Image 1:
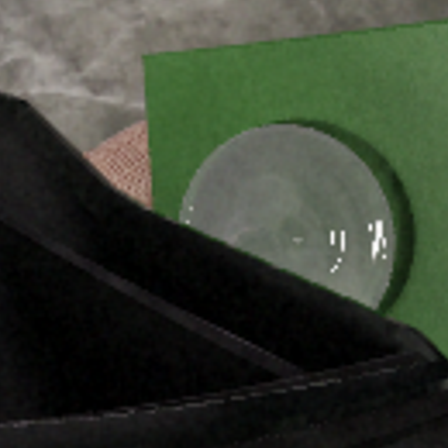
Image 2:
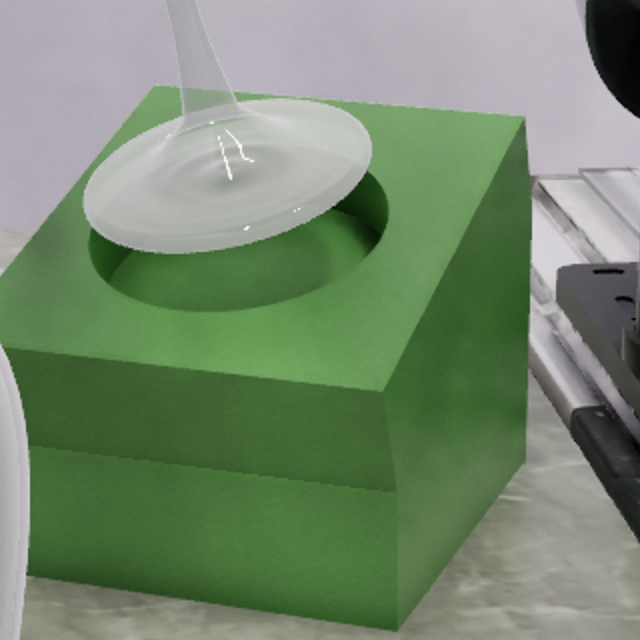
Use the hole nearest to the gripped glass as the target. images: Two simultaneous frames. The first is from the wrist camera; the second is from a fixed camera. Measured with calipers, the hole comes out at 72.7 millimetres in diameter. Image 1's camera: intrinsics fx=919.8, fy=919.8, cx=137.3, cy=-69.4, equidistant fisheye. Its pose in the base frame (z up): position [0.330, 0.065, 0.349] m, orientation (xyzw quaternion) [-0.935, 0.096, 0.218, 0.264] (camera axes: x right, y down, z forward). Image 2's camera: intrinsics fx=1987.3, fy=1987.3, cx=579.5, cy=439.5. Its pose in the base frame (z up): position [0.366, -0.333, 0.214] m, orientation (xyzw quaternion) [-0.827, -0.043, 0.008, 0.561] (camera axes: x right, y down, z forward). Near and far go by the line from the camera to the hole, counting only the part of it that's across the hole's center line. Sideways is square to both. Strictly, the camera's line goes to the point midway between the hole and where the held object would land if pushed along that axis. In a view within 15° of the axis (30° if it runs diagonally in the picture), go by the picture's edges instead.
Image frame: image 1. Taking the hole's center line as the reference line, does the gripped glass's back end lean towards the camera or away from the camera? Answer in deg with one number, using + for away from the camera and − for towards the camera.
5
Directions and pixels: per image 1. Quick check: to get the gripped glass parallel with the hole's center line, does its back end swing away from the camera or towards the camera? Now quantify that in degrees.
towards, 5 degrees
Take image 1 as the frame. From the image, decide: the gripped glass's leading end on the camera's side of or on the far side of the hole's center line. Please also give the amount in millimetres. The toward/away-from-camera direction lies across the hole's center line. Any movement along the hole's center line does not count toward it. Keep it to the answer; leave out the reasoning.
far side, 0.2 mm
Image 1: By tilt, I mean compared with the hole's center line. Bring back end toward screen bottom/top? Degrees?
Toward screen bottom, 5°
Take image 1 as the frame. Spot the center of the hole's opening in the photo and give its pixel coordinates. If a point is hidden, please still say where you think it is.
(298, 236)
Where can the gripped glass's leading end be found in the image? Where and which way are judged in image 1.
(284, 241)
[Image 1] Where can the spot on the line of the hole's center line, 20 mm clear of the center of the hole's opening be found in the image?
(276, 247)
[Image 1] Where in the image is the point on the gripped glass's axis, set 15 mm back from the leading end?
(261, 247)
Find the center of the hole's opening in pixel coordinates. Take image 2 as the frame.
(239, 223)
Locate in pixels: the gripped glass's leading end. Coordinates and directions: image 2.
(230, 181)
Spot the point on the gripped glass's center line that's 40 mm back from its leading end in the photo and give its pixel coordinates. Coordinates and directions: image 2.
(187, 26)
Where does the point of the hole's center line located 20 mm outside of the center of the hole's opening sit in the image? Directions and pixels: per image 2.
(225, 152)
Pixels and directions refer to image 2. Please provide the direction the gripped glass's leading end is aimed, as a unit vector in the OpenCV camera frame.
[0.14, 0.80, 0.58]
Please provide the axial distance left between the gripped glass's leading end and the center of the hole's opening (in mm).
11.7 mm
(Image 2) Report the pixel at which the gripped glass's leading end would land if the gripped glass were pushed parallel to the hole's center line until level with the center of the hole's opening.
(238, 222)
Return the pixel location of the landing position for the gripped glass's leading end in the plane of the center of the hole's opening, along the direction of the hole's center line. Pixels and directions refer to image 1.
(296, 234)
